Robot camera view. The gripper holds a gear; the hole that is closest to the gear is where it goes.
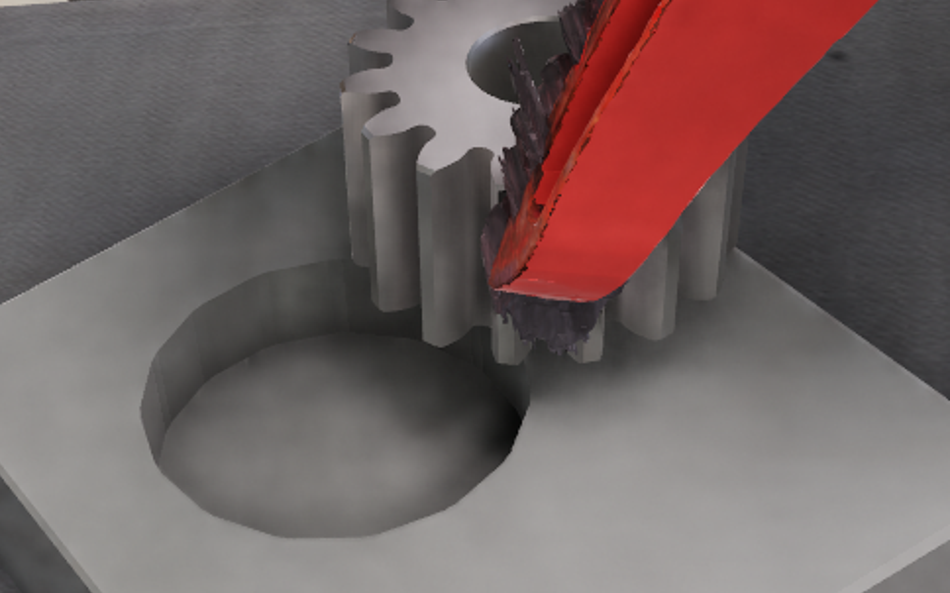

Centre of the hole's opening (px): (330, 391)
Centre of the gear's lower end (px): (539, 238)
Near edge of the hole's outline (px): (331, 540)
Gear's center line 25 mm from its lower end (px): (542, 62)
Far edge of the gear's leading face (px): (525, 123)
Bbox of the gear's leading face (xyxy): [352, 124, 735, 367]
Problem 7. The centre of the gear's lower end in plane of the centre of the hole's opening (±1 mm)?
No
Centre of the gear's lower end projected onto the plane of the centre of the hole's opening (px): (539, 272)
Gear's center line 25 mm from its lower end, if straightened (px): (538, 65)
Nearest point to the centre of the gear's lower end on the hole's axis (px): (326, 358)
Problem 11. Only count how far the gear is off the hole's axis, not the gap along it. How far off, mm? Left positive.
-24 mm
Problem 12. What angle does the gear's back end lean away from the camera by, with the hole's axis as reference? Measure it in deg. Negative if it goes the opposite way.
1
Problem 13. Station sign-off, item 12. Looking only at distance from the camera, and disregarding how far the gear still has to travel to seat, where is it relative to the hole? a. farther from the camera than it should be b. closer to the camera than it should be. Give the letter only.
a
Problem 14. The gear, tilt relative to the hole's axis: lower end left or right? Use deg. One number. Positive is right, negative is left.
-1
